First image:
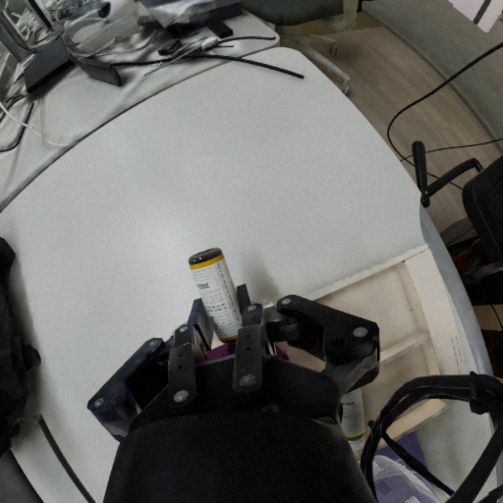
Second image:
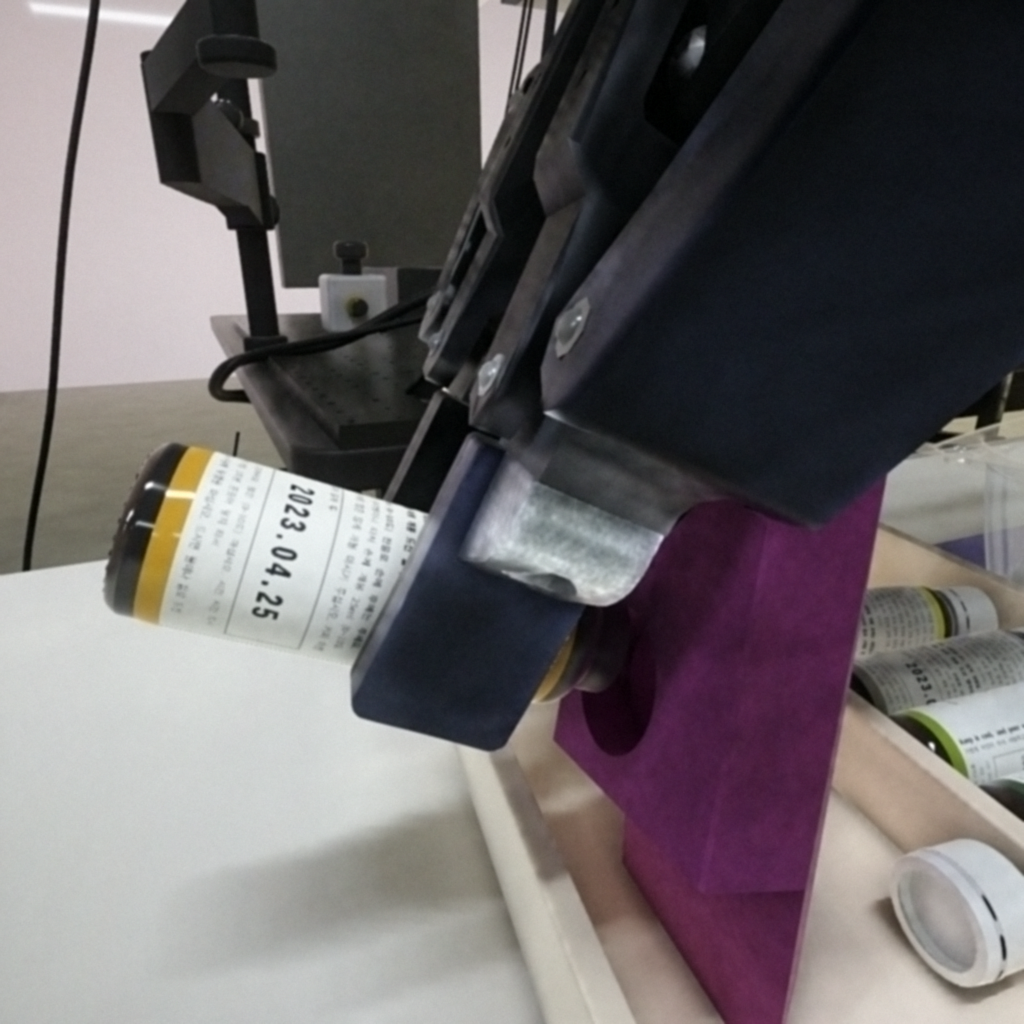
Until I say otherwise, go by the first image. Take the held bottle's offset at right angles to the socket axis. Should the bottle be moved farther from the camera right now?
Yes
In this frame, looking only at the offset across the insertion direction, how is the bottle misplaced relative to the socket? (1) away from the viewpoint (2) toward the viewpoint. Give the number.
2
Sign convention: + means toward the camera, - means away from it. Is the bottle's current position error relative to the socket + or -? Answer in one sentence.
The error is +.
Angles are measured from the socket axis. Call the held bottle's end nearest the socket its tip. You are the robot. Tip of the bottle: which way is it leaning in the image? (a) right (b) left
b
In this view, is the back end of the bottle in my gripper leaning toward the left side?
No
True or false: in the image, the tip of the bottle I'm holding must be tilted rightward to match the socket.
True
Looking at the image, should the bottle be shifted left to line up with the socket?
No
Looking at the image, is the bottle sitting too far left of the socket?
Yes
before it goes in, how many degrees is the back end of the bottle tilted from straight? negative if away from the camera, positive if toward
+7°
